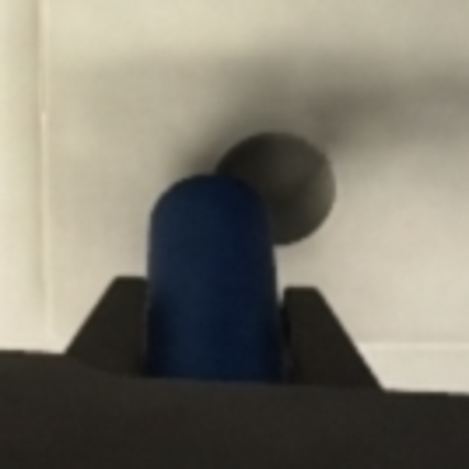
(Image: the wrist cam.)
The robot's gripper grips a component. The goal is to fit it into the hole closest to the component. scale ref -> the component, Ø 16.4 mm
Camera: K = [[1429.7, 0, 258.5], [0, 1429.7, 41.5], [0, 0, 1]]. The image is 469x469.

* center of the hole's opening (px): (273, 190)
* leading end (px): (210, 224)
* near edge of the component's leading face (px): (205, 171)
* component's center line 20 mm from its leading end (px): (212, 314)
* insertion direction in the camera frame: [-0.05, -0.33, 0.94]
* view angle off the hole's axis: 25 degrees
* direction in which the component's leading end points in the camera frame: [-0.04, -0.43, 0.90]
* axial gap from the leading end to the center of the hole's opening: 0.32 cm
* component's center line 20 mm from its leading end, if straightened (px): (212, 299)
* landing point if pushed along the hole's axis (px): (209, 214)
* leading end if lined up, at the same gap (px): (275, 201)
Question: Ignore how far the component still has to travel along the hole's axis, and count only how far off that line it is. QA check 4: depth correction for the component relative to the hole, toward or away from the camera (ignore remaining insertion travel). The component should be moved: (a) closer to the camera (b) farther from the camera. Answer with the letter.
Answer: a
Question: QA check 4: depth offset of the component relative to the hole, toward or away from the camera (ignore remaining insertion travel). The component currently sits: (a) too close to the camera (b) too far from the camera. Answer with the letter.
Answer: b
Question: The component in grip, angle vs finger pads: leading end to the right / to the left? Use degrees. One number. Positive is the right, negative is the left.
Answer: -1
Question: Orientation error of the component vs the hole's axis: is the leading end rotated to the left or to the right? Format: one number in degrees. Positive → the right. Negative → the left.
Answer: 1
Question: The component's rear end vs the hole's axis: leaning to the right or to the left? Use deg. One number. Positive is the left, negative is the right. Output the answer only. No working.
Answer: 1
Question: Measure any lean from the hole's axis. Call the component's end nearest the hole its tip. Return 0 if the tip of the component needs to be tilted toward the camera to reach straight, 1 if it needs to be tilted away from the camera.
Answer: 1
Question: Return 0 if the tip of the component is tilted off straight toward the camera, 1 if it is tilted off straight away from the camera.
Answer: 0
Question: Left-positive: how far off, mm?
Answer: 8.9 mm
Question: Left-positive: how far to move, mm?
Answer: -8.9 mm
